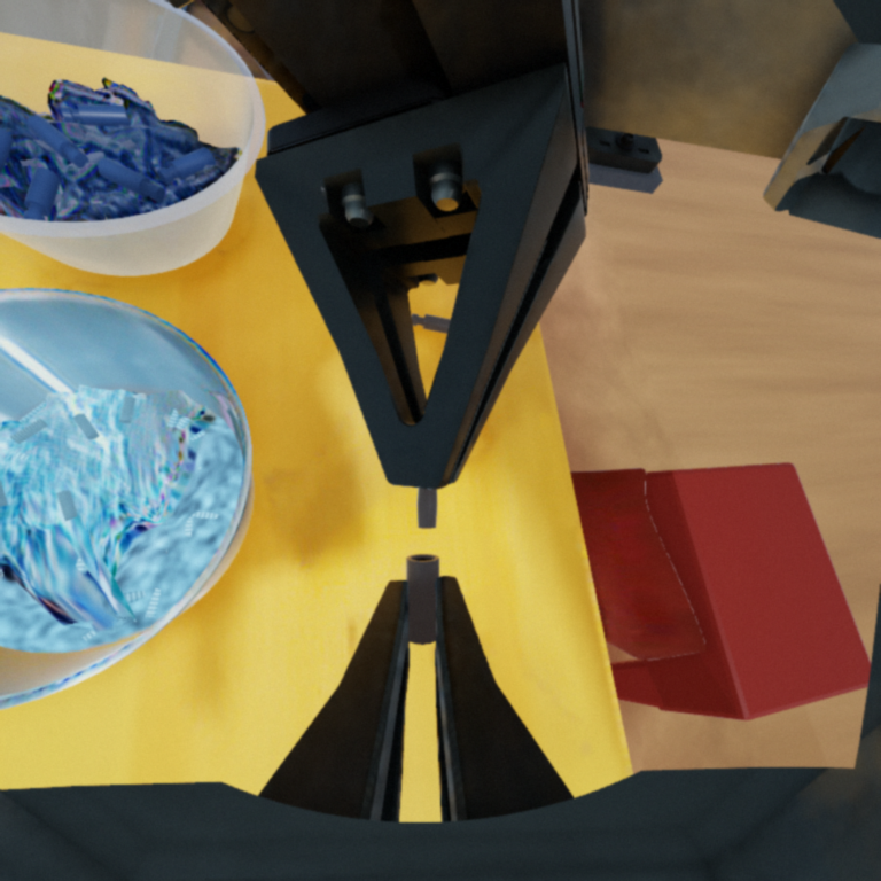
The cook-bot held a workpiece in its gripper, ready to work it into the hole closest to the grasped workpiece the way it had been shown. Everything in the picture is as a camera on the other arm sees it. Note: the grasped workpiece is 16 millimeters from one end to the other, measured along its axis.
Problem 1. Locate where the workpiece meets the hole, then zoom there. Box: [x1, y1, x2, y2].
[370, 470, 490, 590]
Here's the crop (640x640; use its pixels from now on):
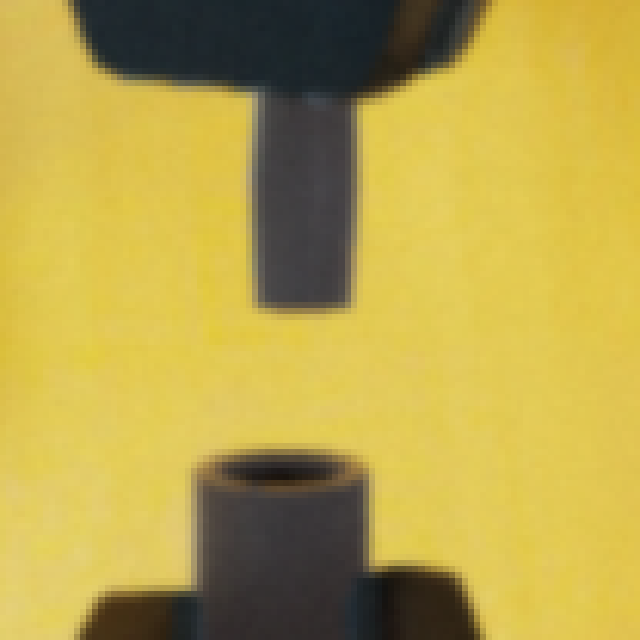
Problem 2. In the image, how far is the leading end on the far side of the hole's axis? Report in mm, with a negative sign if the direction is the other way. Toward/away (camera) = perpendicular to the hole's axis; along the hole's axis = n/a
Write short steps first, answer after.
Leading end at (303, 305), hole at (280, 470)
Gap along the axis ≈ 8.2 mm
Pushed straight in, it lands at (300, 484)
Its miss has a component of 13.7 px towards the camera
Scale that way ≈ 4.69 px/mm
Offset = 13.7 / 4.69 = 2.9 mm
So: -2.9
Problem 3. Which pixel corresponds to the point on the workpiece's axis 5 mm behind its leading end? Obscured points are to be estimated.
(304, 197)
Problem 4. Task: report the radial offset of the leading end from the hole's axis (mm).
3.1 mm
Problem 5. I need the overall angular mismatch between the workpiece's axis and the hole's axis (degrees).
1°
